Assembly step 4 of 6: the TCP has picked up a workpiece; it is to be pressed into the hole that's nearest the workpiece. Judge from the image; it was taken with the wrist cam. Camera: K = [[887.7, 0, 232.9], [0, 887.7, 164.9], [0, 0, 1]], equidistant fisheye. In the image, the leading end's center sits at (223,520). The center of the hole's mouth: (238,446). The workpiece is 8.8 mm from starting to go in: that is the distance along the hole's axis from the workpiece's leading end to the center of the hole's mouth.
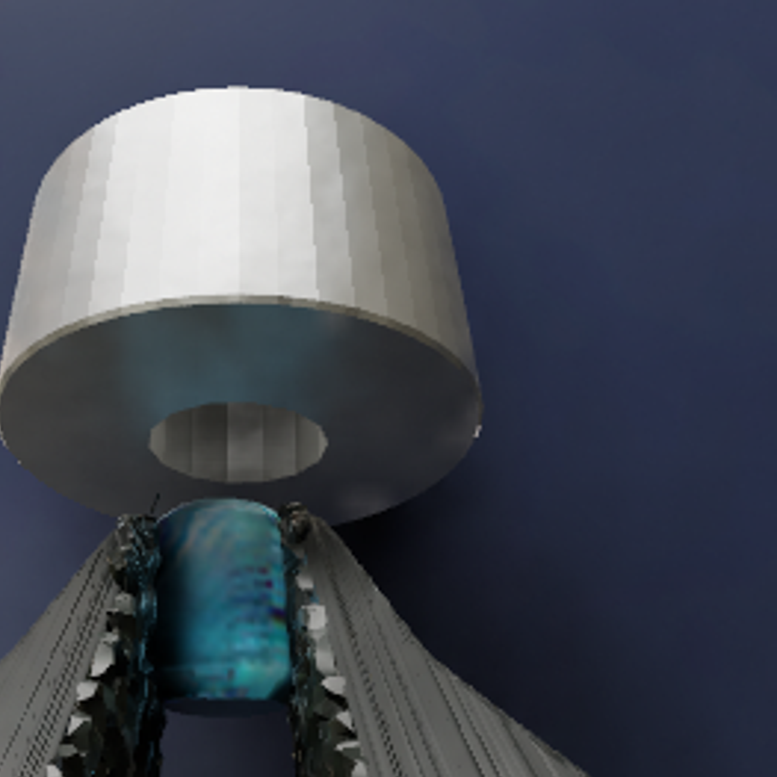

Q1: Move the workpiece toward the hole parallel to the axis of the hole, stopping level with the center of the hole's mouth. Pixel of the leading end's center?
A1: (224,453)
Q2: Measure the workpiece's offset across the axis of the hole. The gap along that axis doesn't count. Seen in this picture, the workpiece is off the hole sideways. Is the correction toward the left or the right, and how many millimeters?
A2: Toward the right, 1.6 mm
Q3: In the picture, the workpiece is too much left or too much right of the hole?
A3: Too much left
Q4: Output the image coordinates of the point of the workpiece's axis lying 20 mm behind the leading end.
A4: (221,689)
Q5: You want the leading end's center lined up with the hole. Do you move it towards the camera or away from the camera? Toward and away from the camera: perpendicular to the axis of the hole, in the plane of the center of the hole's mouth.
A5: towards
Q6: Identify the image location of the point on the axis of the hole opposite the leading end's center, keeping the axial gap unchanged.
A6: (237,514)
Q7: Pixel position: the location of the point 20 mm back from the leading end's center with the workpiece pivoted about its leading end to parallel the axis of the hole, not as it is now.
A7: (220,689)
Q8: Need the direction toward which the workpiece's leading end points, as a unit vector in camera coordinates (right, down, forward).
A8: [0.00, -0.69, 0.72]
